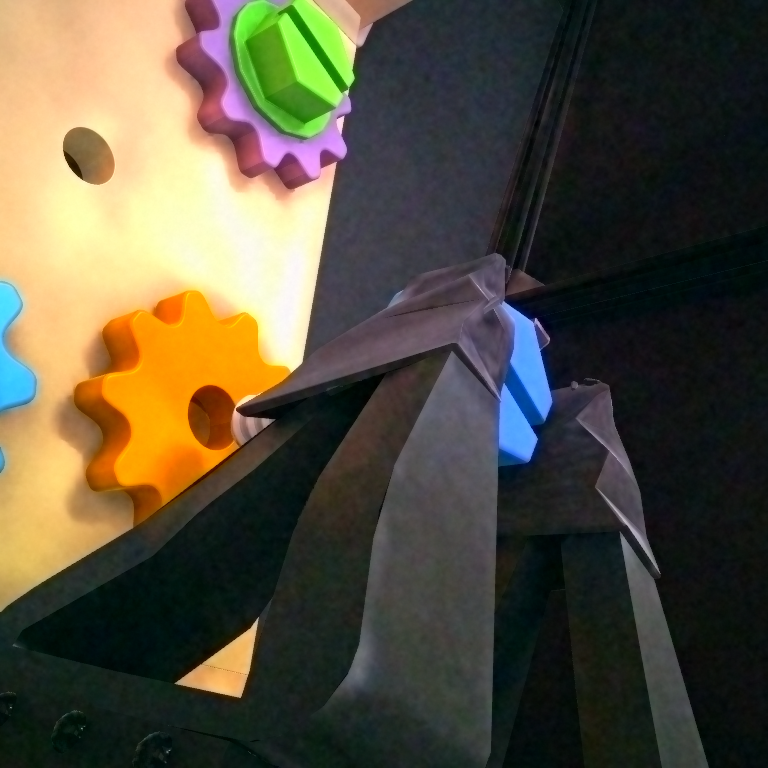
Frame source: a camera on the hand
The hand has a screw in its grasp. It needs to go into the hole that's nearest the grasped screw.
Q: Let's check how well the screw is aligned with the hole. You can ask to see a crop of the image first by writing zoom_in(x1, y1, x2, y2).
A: zoom_in(140, 340, 290, 490)
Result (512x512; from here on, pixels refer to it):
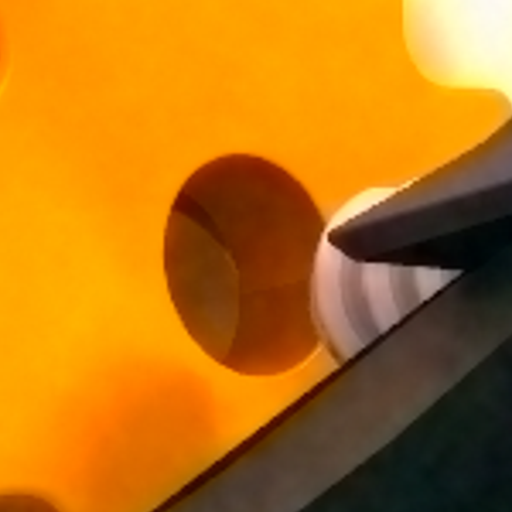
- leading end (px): (371, 283)
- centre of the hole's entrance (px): (253, 264)
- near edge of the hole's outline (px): (167, 283)
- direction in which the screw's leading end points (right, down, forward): [-0.77, 0.16, 0.62]
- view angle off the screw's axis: 43°
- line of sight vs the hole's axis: 42°
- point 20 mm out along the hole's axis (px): (490, 209)
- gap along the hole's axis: 12.2 mm
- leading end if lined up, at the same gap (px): (394, 232)
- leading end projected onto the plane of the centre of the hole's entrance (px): (229, 314)

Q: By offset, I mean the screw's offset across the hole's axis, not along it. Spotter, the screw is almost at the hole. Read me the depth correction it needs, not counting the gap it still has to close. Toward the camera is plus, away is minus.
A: -2.7 mm

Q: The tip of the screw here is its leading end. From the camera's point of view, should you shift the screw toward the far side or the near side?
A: The far side

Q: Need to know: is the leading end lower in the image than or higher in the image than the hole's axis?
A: lower
